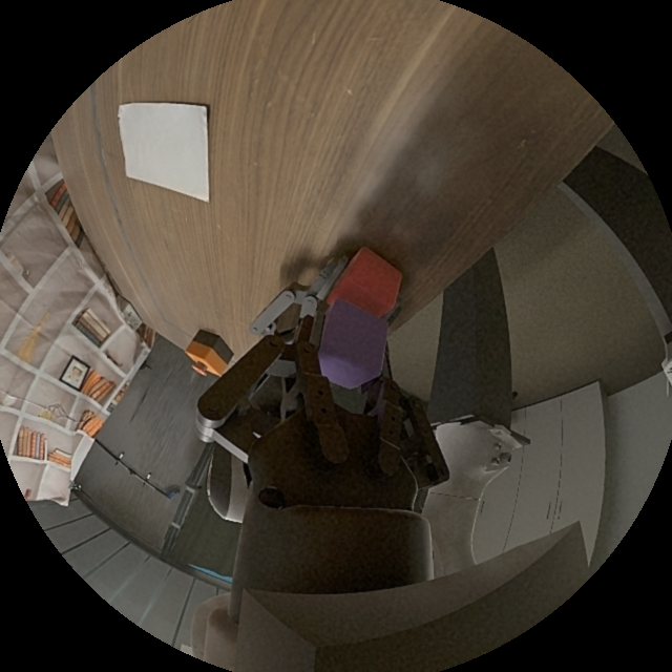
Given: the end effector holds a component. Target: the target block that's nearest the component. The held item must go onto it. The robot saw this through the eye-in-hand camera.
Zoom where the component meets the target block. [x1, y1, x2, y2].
[260, 240, 420, 400]
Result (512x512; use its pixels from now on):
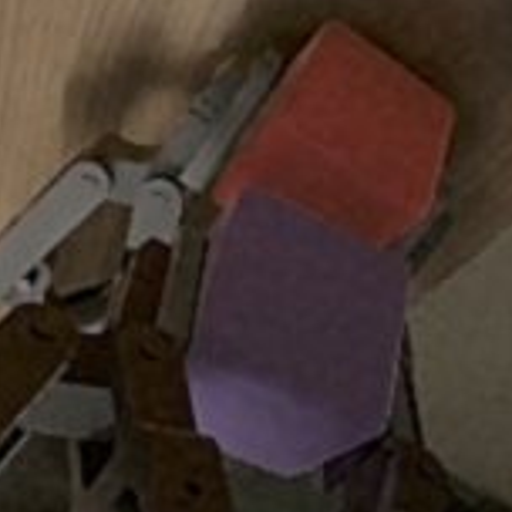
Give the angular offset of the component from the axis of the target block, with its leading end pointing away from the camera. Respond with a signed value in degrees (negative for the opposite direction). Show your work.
If it were straight, the component would be seen about 54° from end-on
It's seen about 55° from end-on
Its tail end leans 55 - 54 = 1° away from the camera, so its leading end points toward the camera
Final answer: -1
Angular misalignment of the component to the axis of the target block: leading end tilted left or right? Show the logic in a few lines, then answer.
Leading end at (291, 262)
30 mm back along its center line: (261, 377)
If it were straight, that would be at (246, 371)
The difference has a component of 16.0 px right
At about 4.8 px/mm, that's 16.0 / 4.8 = 3.3 mm
Its tail end leans asin(3.3 / 30) = 6° that way, so its leading end points left
Final answer: left
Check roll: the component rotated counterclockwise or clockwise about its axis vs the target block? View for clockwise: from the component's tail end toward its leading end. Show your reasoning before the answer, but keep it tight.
Across its leading end, its midline runs from (211, 224) to (366, 298)
Matched to the target block, that would run from (213, 222) to (363, 300)
So it's rolled about 3° counterclockwise
Final answer: counterclockwise
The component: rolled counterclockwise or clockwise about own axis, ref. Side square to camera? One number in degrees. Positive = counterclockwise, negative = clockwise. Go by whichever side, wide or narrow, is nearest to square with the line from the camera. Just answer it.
-19
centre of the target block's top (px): (312, 208)
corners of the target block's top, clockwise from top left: (284, 117), (428, 217), (335, 283), (208, 202)
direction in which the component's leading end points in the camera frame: [0.24, -0.82, 0.51]
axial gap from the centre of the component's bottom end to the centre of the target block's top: 17.3 mm
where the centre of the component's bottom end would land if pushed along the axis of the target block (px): (313, 208)
